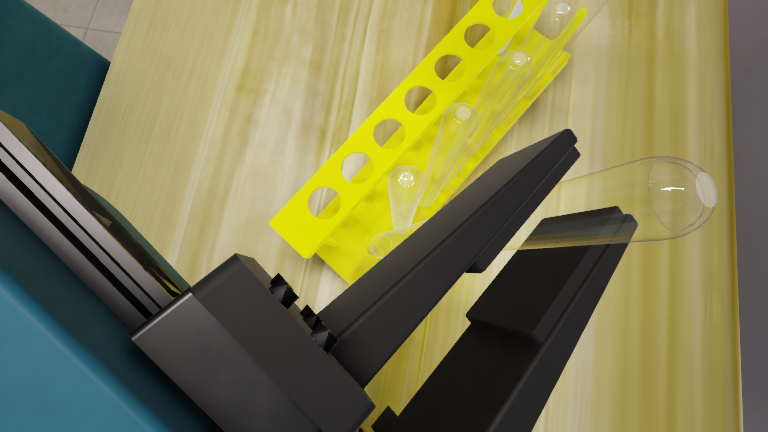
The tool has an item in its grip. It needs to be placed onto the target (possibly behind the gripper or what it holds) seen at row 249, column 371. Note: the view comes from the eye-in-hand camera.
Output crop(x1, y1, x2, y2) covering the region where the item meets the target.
crop(330, 200, 430, 300)
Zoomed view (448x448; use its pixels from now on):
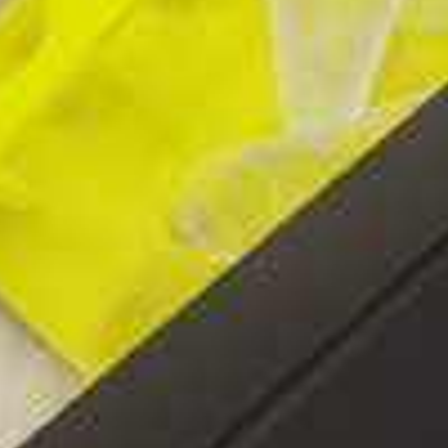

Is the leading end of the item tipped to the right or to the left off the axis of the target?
Left

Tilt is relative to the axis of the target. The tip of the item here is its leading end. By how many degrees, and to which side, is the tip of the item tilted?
23° to the left

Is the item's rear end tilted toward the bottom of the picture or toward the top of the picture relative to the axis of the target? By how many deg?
0°

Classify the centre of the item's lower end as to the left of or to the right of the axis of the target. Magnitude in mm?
6.8 mm right

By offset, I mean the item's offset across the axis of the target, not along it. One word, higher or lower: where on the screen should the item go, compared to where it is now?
lower

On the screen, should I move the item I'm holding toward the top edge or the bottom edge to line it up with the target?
bottom

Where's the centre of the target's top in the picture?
(185, 220)

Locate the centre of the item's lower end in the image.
(231, 206)

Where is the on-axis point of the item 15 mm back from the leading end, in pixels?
(271, 199)

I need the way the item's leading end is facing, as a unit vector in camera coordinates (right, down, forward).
[-0.35, 0.15, 0.92]

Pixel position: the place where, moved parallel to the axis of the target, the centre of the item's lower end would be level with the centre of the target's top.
(232, 208)
